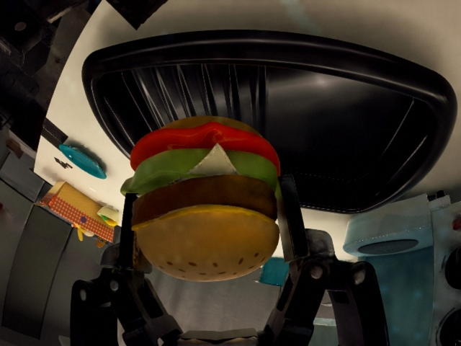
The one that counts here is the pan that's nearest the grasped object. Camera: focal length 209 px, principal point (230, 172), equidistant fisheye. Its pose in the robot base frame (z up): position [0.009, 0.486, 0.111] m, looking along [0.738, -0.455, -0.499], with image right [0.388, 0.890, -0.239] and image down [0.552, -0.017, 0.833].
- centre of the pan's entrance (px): (251, 153)
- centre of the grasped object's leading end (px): (206, 158)
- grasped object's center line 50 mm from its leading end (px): (210, 250)
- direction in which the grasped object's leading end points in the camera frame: [-0.08, -0.88, 0.47]
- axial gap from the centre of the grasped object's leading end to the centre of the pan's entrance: 18.5 mm
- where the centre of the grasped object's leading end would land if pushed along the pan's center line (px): (215, 134)
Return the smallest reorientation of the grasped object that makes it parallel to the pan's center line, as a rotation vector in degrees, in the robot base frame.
[16, -10, 0]
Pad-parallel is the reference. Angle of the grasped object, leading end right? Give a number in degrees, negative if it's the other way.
1
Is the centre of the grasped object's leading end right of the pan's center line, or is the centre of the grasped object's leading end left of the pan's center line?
left
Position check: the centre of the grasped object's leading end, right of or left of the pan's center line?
left
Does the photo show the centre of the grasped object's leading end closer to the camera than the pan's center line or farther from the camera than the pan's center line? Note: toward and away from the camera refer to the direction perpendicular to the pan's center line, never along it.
closer
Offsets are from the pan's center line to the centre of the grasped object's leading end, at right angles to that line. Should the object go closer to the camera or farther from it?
Farther
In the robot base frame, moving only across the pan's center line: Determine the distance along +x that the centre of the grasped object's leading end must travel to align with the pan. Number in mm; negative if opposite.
20.6
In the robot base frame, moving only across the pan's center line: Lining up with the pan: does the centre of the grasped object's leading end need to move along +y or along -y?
+y
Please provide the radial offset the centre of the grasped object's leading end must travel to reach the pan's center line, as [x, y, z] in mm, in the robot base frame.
[20.6, 15.8, 0.0]
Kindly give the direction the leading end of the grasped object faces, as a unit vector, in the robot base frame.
[-0.17, -0.27, -0.95]
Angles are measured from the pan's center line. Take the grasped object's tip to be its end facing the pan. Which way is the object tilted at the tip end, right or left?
Left
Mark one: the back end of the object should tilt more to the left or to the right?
left
